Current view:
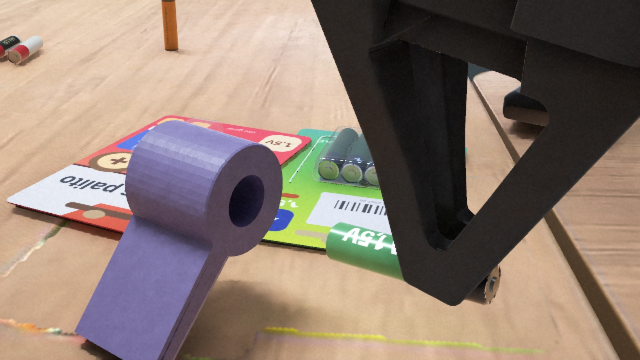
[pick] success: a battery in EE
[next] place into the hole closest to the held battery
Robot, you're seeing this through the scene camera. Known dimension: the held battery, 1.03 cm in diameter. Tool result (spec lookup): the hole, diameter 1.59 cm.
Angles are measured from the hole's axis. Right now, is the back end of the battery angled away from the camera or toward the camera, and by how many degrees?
Toward the camera, 1.8 degrees
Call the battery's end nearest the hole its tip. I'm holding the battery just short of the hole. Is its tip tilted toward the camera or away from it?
Away from the camera.
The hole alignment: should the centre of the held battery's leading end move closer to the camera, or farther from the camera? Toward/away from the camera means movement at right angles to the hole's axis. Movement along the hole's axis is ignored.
farther
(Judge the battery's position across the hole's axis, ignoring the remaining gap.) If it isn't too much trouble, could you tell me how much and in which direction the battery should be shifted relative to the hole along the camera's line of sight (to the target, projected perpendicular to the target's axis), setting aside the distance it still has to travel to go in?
4 mm away from the camera
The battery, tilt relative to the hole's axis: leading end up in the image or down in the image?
down
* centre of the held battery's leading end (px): (335, 240)
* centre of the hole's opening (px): (247, 201)
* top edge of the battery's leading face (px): (341, 221)
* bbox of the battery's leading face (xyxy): [324, 221, 346, 259]
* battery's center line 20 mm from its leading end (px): (402, 259)
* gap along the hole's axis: 35 mm
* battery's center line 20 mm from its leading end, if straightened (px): (402, 264)
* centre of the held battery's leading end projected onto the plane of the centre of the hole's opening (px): (236, 205)
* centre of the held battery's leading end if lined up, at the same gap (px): (345, 235)
